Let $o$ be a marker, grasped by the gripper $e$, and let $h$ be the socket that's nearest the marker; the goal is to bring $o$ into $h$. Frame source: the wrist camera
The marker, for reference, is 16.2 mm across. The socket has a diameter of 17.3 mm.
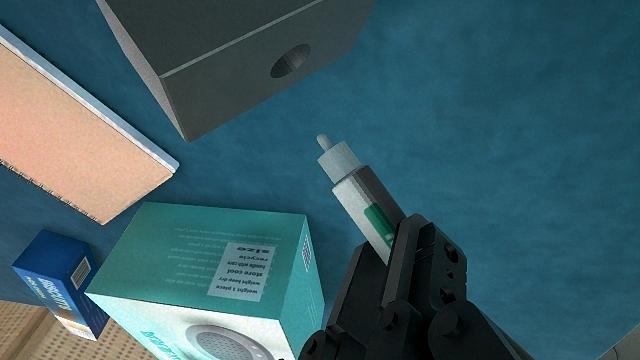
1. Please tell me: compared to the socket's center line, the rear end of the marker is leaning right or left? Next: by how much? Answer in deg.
0 degrees
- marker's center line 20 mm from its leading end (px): (350, 178)
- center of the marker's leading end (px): (318, 134)
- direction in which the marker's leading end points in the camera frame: [-0.58, -0.81, 0.07]
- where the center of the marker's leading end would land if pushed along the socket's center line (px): (279, 80)
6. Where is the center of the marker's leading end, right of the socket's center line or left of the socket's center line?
left
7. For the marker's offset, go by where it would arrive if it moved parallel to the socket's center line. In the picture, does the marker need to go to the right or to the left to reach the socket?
It needs to go to the right.
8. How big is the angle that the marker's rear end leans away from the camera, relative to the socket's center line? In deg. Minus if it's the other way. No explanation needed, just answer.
-1
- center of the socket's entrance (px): (290, 61)
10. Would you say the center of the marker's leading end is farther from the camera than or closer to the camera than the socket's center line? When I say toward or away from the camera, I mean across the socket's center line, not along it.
farther
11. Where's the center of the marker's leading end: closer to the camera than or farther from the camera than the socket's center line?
farther
